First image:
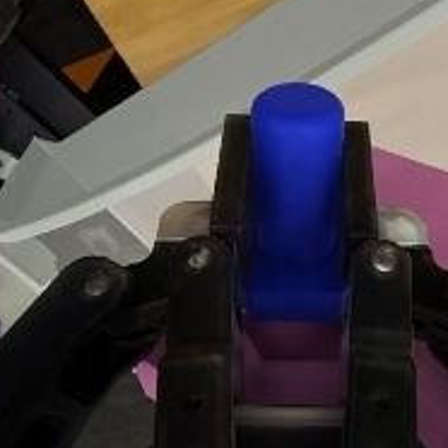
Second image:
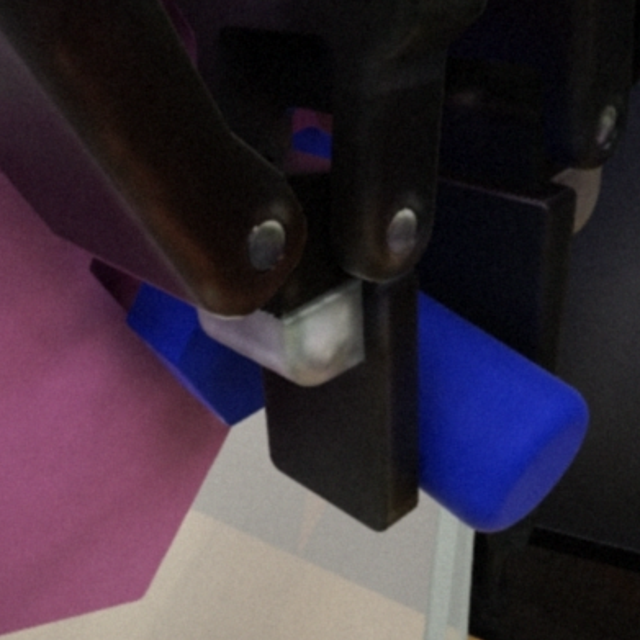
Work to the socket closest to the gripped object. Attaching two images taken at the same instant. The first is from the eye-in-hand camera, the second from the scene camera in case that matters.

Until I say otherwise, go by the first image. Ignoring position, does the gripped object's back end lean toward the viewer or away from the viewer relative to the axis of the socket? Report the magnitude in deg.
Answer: 0°
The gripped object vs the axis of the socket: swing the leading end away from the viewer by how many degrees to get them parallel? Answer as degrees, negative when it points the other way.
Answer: 0
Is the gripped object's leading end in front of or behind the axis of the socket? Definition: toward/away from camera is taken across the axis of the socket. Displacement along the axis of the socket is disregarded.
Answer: Behind
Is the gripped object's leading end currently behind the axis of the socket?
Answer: Yes
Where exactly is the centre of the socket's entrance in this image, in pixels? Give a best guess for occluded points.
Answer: (308, 297)
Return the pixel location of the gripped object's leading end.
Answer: (295, 267)
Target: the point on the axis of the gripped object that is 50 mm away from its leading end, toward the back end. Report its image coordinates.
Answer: (298, 125)
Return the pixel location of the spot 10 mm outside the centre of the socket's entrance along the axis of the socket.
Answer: (309, 275)
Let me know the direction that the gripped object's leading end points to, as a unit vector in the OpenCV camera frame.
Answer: [-0.05, 0.71, 0.71]
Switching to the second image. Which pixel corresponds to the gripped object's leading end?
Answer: (243, 261)
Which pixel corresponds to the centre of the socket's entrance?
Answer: (221, 210)
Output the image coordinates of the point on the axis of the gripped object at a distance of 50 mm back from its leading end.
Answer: (496, 442)
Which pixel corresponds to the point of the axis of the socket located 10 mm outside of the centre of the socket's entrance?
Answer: (264, 239)
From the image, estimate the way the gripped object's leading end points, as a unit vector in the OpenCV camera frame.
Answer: [-0.60, -0.50, 0.62]
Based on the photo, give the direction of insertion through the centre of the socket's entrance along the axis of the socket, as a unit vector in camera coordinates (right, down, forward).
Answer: [-0.60, -0.50, 0.63]
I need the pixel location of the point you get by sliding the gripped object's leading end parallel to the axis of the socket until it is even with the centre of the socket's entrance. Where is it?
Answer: (236, 256)
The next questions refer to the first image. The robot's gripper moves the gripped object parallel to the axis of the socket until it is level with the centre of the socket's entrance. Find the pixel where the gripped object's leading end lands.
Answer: (295, 271)
